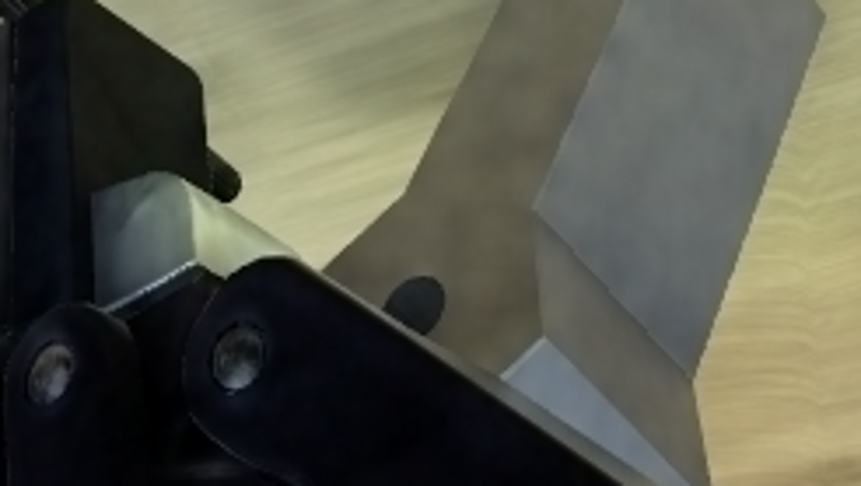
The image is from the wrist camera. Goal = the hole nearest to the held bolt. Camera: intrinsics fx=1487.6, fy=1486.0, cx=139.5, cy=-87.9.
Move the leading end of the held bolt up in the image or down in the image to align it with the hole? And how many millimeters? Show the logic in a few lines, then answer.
Leading end at [231, 191], hole at [412, 309]
Gap along the axis ≈ 31.3 mm
Pushed straight in, it lands at [390, 342]
Its miss has a component of 38.5 px down in the image
Scale that way ≈ 8.39 px/mm
Offset = 38.5 / 8.39 = 4.6 mm
So: Up, 4.6 mm

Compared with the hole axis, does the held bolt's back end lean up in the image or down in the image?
Down

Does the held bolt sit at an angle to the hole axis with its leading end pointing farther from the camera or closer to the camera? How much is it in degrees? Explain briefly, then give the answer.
If it were straight, the held bolt would be seen about 55° from end-on
It's seen about 57° from end-on
Its back end leans 57 - 55 = 2° farther from the camera, so its leading end points closer to the camera
So: Closer, 2°
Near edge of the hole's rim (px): [432, 328]
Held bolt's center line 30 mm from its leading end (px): [43, 27]
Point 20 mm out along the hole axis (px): [315, 215]
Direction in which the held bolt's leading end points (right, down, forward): [0.67, 0.63, 0.39]
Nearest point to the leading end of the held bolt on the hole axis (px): [256, 157]
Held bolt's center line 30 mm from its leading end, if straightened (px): [53, 22]
